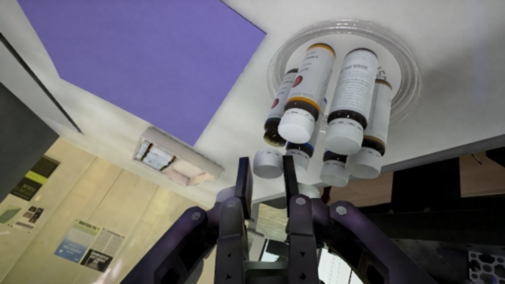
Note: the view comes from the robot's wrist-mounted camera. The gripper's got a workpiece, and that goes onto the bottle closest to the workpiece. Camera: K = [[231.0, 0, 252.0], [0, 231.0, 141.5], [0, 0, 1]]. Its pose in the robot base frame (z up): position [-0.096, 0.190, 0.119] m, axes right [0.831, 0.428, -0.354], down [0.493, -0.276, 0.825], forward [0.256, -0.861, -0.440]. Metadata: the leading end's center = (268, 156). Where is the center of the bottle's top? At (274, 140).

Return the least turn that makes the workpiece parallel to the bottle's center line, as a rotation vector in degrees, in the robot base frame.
[13, -10, 0]
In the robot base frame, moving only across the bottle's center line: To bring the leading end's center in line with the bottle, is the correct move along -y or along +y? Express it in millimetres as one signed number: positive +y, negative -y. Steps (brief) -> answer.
Move right ≈ -0.2 mm, along [0.93, 0.38, 0.00]
Move farther from the camera ≈ 3.3 mm, along [0.38, -0.93, 0.00]
y: -0.2 × 0.38 + 3.3 × -0.93 = -3.1 mm
=> -3.1
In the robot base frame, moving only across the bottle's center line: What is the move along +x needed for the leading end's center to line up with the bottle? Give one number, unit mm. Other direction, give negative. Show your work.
Move right ≈ -0.2 mm, along [0.93, 0.38, 0.00]
Move farther from the camera ≈ 3.3 mm, along [0.38, -0.93, 0.00]
x: -0.2 × 0.93 + 3.3 × 0.38 = 1.1 mm
=> 1.1
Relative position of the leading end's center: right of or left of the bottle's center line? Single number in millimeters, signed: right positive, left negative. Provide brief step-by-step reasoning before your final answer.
Leading end at (268, 156), bottle at (274, 140)
Gap along the axis ≈ 15.4 mm
Pushed straight on, it lands at (275, 138)
Its miss has a component of 0.3 px right
Scale that way ≈ 1.3 px/mm
Offset = 0.3 / 1.3 = 0.2 mm
=> 0.2
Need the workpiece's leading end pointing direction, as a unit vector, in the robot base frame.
[-0.18, -0.22, -0.96]
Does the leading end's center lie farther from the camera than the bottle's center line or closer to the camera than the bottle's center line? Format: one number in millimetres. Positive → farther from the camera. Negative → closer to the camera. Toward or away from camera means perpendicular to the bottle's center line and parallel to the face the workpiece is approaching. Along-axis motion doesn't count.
-3.3
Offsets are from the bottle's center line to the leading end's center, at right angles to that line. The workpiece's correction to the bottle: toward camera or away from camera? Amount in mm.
Away from camera, 3.3 mm.
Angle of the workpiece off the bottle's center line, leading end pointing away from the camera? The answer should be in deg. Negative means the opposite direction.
8
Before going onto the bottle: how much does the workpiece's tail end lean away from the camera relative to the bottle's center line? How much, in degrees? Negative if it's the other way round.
-8
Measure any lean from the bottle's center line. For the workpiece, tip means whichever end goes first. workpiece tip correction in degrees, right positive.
14
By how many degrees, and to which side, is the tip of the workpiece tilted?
14° to the left
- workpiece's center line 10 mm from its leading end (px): (268, 168)
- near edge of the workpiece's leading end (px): (271, 148)
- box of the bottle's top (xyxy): [263, 133, 285, 147]
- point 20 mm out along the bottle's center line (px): (265, 163)
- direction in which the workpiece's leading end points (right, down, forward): [0.10, -0.82, 0.57]
